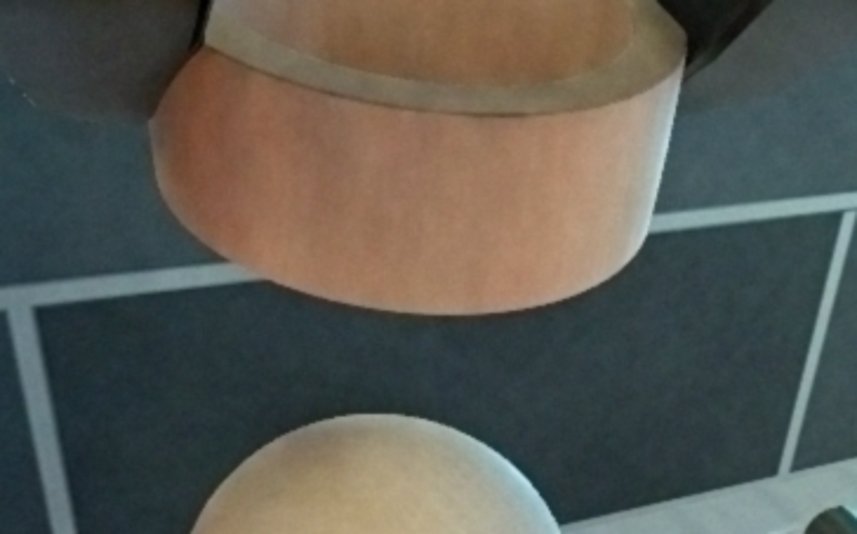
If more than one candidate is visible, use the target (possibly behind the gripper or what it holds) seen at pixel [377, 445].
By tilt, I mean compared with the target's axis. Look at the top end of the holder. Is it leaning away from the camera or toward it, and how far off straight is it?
Toward the camera, 7 degrees

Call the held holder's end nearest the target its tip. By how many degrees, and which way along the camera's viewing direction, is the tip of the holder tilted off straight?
7° away from the camera

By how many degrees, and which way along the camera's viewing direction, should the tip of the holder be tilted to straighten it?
7° toward the camera

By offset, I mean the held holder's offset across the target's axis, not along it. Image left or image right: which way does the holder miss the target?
Image right

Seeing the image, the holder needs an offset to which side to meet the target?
The left

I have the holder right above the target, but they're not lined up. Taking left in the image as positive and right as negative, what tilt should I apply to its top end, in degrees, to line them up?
2°

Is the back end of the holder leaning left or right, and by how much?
Right, 2°

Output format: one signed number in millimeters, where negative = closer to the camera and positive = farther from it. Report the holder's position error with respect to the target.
-1
